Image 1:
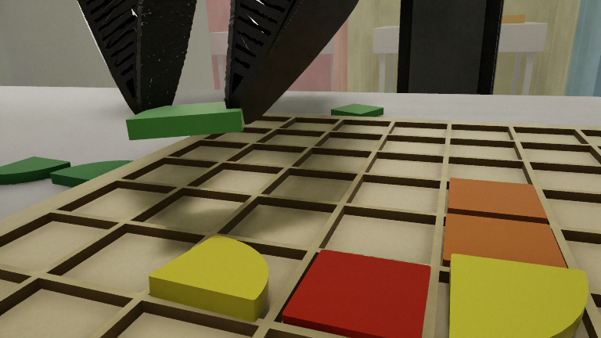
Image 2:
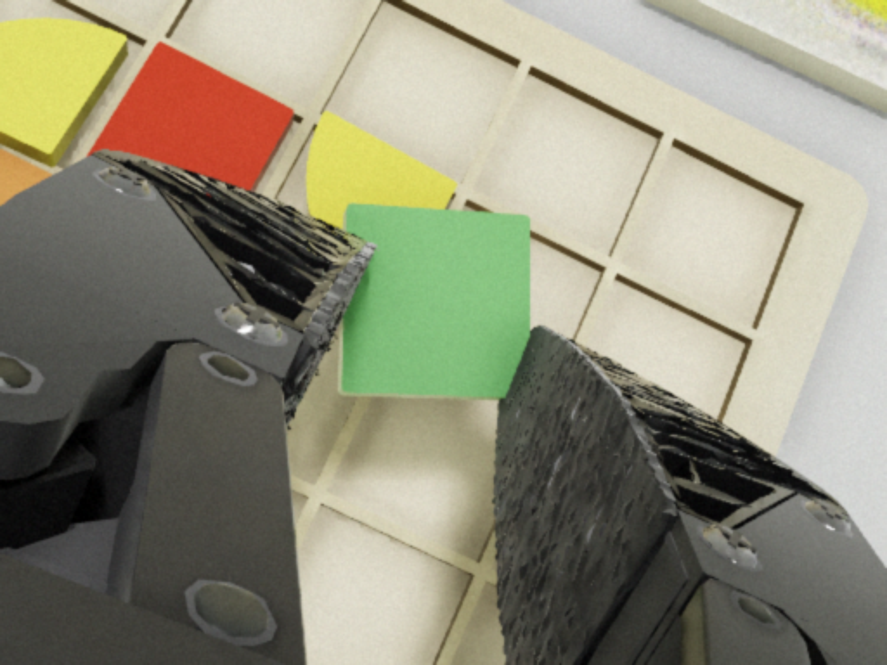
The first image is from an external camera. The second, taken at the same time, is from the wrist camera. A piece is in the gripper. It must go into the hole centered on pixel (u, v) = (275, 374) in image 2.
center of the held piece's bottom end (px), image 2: (432, 306)
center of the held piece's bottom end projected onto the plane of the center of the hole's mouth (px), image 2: (402, 350)
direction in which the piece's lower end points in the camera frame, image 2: [-0.20, 0.15, 0.97]
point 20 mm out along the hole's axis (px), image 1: (277, 155)

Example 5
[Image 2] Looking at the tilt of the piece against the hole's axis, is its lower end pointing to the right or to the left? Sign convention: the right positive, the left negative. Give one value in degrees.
-1

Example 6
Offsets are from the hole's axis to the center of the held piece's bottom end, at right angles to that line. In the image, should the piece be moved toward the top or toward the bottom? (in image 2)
Bottom

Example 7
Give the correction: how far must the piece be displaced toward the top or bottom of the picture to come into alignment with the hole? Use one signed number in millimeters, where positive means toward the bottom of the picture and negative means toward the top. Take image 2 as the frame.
+5 mm
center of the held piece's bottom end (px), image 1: (194, 126)
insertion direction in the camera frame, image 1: [0.03, 0.94, 0.33]
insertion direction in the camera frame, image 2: [-0.18, 0.22, 0.96]
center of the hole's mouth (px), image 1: (280, 218)

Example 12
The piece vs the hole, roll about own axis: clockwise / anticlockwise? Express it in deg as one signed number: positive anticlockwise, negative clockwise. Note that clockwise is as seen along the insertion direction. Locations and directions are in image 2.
24

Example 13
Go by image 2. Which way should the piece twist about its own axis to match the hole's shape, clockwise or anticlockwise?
clockwise

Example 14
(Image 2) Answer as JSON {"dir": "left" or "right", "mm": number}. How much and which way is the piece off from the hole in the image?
{"dir": "right", "mm": 21}

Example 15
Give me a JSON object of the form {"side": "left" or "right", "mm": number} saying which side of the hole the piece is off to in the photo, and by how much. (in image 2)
{"side": "right", "mm": 21}

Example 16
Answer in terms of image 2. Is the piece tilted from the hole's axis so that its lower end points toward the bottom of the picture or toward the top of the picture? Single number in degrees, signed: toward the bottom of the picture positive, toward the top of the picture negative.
-4
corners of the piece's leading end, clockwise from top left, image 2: (343, 211), (521, 223), (520, 401), (337, 395)
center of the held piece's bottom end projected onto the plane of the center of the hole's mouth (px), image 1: (207, 230)

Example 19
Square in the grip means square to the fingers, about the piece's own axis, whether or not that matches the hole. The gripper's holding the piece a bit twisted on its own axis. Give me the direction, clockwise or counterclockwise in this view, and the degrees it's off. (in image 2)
Counterclockwise, 23°
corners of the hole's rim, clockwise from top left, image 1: (216, 233), (257, 195), (338, 204), (310, 247)

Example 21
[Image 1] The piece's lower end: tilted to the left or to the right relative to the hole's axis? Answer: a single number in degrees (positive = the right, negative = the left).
1
